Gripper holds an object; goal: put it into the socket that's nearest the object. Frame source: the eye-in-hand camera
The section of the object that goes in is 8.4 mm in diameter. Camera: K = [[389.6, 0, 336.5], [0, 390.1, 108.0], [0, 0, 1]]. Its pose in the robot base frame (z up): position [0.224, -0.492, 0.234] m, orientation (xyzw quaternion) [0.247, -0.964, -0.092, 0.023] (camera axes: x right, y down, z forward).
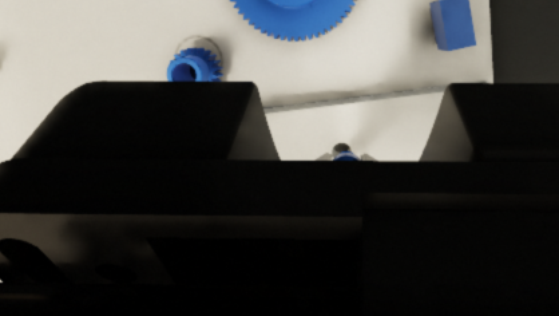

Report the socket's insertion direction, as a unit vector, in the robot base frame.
[0.00, 0.00, -1.00]
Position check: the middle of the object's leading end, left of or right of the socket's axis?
Right
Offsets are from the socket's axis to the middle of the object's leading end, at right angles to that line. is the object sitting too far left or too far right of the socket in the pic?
too far right
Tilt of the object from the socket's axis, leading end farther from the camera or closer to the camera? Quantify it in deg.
Hard to tell from this view: somewhere between 2° closer and 56° farther. I'd look again from closer, or from another side.
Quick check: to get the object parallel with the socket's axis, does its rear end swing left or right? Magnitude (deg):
Can't tell exactly from this view: probably between 8° left and 50° right. A closer look or another angle would help.
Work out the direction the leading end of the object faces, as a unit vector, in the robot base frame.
[-0.09, 0.11, -0.99]
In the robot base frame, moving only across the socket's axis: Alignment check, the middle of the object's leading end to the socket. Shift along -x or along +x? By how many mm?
2.1 mm +x
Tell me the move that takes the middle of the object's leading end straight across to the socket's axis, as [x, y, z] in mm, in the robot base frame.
[2.1, 0.4, 0.0]
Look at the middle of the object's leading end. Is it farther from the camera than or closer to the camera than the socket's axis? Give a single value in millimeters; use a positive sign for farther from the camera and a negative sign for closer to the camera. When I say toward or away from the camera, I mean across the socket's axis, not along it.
0.8
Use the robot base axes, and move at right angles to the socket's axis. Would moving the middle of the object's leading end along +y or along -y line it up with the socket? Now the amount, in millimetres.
0.4 mm +y
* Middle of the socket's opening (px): (341,152)
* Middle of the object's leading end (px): (346,159)
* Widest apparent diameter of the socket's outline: 19 px
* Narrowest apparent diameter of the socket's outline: 18 px
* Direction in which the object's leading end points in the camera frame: [0.03, -0.05, 1.00]
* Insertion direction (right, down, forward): [0.00, -0.19, 0.98]
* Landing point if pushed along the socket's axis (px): (346,153)
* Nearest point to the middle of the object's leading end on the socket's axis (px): (341,158)
